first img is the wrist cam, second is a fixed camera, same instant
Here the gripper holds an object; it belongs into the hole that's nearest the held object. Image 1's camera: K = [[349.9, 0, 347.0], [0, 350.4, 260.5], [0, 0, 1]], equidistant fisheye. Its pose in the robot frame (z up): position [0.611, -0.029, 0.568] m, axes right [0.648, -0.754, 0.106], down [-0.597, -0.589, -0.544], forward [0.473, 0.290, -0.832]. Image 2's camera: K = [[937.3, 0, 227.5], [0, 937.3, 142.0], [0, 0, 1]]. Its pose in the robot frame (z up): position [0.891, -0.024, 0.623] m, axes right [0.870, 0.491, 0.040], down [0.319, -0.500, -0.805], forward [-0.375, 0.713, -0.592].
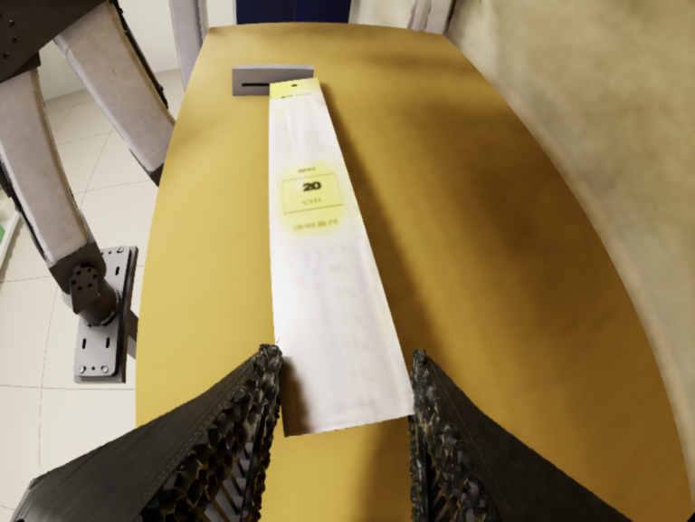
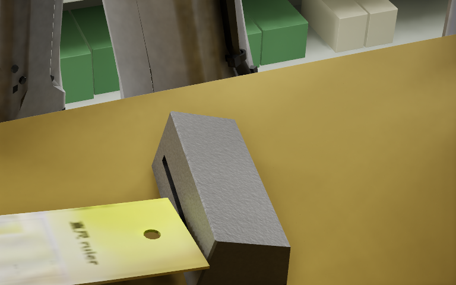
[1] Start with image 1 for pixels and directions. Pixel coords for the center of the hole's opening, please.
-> x=265, y=84
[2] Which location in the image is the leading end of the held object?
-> x=293, y=81
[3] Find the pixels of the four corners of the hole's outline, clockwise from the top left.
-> x=241, y=83, x=289, y=83, x=289, y=86, x=241, y=86
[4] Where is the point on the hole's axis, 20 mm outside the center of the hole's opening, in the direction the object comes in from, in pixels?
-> x=262, y=90
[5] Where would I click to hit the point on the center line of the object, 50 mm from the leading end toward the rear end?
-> x=297, y=105
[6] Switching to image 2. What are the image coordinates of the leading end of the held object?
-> x=187, y=231
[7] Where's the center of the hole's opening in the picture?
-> x=174, y=193
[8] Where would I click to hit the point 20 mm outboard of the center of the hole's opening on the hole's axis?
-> x=114, y=188
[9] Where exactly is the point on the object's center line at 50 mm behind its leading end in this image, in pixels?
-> x=19, y=248
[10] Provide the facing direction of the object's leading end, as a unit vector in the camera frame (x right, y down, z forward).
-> [0.92, -0.06, 0.39]
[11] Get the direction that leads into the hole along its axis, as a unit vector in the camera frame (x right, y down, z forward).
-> [0.92, 0.11, 0.38]
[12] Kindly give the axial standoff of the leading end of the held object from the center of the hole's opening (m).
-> 0.002 m
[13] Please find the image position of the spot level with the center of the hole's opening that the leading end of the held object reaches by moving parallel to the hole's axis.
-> x=193, y=231
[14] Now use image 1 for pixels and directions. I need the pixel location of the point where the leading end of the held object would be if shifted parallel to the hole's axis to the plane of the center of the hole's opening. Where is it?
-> x=293, y=80
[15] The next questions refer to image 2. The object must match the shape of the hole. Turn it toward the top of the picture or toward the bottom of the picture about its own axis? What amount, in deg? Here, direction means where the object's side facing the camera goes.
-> down, 8.8°
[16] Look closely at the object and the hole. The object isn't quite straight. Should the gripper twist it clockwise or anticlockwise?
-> clockwise
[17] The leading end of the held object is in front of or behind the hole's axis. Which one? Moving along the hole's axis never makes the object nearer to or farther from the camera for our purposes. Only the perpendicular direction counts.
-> in front
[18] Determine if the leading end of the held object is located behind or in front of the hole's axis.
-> in front
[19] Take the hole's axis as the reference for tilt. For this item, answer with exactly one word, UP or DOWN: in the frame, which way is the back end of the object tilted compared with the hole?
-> DOWN
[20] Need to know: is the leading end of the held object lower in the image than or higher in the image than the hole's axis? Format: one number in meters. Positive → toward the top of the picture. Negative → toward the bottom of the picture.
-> -0.011
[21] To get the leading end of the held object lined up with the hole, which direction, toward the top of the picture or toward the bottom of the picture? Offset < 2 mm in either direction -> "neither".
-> up
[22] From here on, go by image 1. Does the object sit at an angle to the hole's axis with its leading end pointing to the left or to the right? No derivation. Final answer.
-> left
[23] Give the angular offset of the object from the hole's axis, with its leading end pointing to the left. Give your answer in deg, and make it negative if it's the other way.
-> +5.2
